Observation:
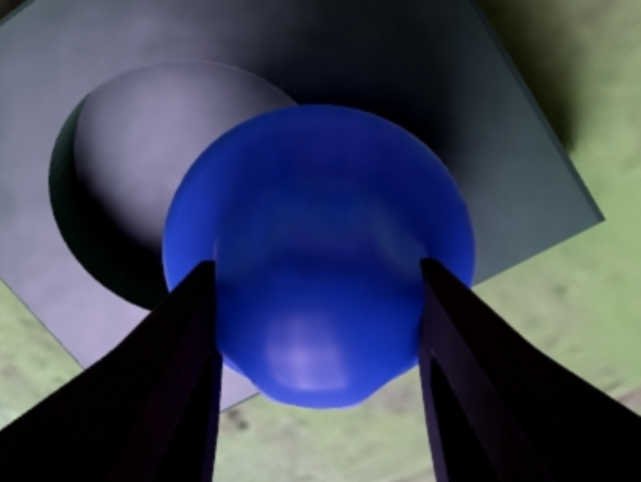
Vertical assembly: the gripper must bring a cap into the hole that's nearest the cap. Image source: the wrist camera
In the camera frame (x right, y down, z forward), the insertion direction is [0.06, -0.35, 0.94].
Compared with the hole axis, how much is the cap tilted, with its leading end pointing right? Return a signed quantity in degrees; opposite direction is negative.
2
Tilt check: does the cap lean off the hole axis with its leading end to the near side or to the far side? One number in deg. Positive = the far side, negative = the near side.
5
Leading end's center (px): (316, 252)
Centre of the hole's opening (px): (192, 198)
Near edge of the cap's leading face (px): (340, 106)
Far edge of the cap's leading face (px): (295, 382)
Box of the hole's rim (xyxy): [48, 59, 338, 319]
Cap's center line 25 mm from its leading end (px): (317, 329)
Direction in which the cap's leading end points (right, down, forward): [0.08, -0.25, 0.96]
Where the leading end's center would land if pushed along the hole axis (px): (314, 210)
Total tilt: 6°
